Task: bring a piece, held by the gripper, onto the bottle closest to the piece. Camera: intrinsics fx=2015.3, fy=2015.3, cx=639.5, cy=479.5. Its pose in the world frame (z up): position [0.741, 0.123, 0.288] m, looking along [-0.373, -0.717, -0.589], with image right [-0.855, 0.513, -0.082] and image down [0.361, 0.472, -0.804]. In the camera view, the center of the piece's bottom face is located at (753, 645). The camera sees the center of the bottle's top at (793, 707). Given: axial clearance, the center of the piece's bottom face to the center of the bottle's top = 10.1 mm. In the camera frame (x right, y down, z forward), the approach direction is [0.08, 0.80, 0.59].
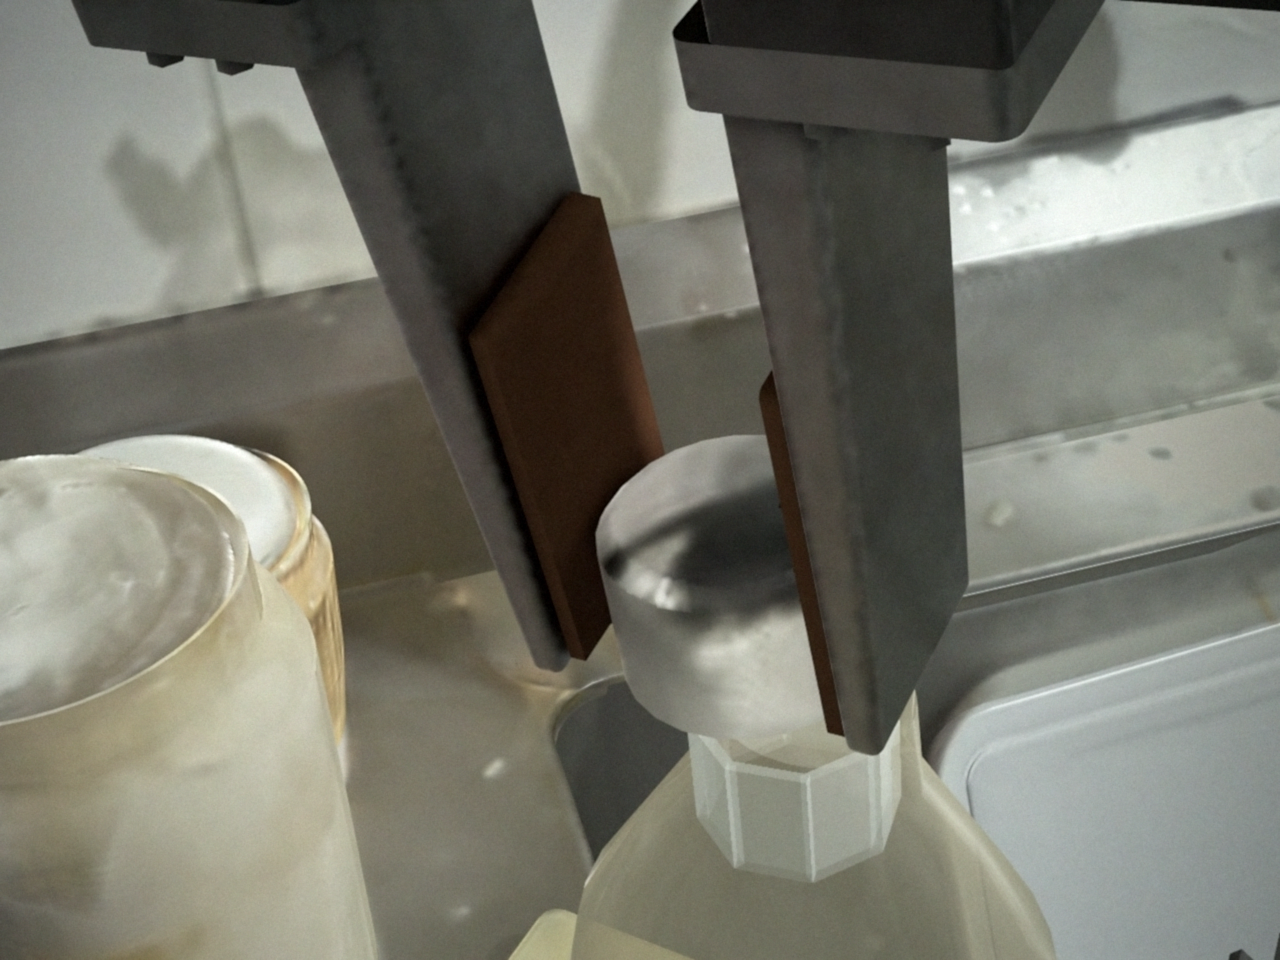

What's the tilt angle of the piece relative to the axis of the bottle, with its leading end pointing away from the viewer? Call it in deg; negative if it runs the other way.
1
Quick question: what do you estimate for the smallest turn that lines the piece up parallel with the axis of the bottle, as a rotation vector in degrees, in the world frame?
[-2, -4, 0]
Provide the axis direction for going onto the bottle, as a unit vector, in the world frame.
[0.00, 0.00, -1.00]
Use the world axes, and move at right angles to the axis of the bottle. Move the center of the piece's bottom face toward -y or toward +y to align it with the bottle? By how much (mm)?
+y, 1.9 mm
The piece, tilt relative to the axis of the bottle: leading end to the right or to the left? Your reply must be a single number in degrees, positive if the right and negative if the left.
4
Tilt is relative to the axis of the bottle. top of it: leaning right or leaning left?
left
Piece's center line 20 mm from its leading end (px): (729, 507)
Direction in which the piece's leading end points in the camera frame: [0.16, 0.79, 0.59]
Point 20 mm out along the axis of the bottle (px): (786, 573)
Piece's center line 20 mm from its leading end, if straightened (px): (744, 504)
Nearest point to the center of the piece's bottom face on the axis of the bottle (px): (789, 641)
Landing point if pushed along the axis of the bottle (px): (757, 711)
